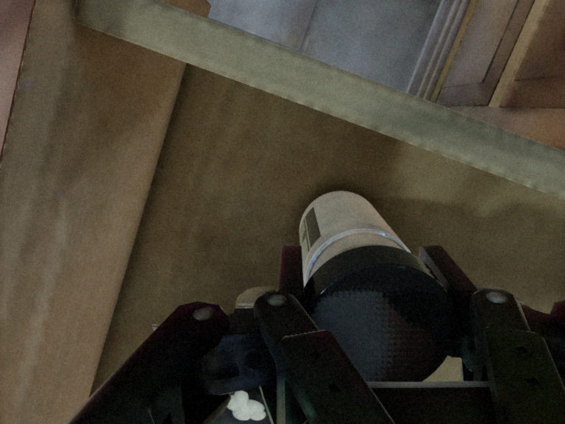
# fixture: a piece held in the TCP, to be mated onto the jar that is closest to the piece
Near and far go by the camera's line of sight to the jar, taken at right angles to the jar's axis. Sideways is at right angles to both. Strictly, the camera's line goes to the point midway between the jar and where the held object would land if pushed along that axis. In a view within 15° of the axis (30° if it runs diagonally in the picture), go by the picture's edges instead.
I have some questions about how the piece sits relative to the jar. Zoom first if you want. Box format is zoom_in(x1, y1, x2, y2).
zoom_in(260, 150, 490, 380)
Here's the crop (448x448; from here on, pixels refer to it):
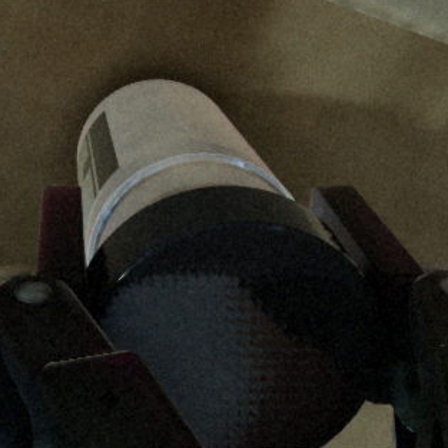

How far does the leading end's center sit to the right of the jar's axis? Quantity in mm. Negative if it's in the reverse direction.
-1

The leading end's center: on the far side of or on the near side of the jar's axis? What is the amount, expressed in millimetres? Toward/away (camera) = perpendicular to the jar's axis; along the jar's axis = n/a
3 mm to the near side

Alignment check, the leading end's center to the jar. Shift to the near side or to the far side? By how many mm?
3 mm to the far side

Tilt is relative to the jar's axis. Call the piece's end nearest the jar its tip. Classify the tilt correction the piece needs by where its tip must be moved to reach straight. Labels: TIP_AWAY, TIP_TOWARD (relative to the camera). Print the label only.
TIP_AWAY

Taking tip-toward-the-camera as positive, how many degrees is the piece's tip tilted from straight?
8 degrees

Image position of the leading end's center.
[215, 313]

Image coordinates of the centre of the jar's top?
[210, 290]

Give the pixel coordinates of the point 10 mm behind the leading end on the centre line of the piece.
[229, 350]

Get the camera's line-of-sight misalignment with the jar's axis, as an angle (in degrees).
25

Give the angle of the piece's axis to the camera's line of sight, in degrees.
35

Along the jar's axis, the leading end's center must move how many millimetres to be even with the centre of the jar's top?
15 mm

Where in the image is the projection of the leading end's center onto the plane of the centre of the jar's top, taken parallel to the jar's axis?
[201, 276]

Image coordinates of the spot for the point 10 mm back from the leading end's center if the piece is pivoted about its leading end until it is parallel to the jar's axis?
[226, 342]
